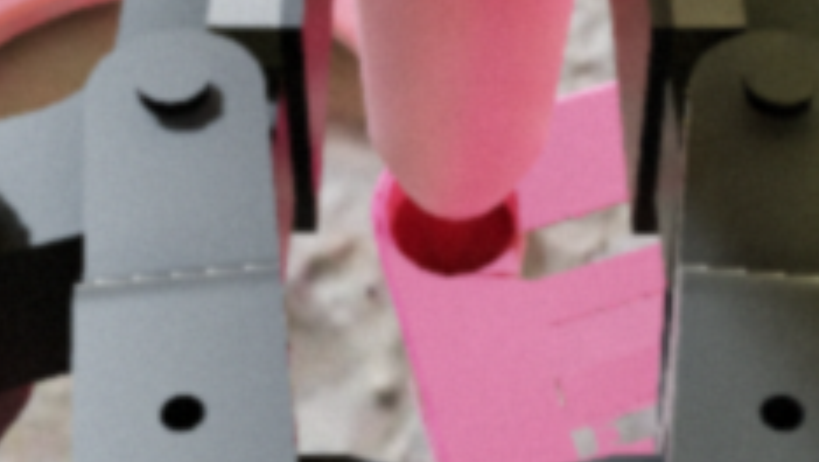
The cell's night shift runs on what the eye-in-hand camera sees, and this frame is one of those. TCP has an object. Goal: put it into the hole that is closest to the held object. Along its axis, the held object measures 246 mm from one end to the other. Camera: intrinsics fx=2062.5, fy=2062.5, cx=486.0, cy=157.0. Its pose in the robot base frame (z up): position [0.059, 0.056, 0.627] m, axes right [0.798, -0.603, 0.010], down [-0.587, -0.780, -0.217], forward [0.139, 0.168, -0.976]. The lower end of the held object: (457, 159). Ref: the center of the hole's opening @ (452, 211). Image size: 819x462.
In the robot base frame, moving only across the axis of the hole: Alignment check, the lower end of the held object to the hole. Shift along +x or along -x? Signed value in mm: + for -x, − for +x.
1.7
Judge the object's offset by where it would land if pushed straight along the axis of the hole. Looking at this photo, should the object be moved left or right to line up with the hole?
It should be moved left.
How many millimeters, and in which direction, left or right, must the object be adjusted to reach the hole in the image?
0.9 mm, left
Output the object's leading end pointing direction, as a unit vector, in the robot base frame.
[-0.03, -0.02, -1.00]
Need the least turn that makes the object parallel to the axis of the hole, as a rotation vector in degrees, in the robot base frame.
[1, -2, 0]
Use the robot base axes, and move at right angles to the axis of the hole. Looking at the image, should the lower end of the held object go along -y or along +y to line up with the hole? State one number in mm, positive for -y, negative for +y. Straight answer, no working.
0.7
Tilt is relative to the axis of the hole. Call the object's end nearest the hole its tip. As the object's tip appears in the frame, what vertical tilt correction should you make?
Tip tilted up
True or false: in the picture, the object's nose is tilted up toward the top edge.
False
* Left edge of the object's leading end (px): (395, 159)
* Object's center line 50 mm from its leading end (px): (461, 56)
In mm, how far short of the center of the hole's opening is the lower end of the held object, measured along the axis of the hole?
Can't tell exactly when looking along the axis: probably 13 to 47 mm. A look from the side would settle it.
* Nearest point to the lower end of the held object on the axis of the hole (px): (451, 169)
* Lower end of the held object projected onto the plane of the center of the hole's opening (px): (458, 201)
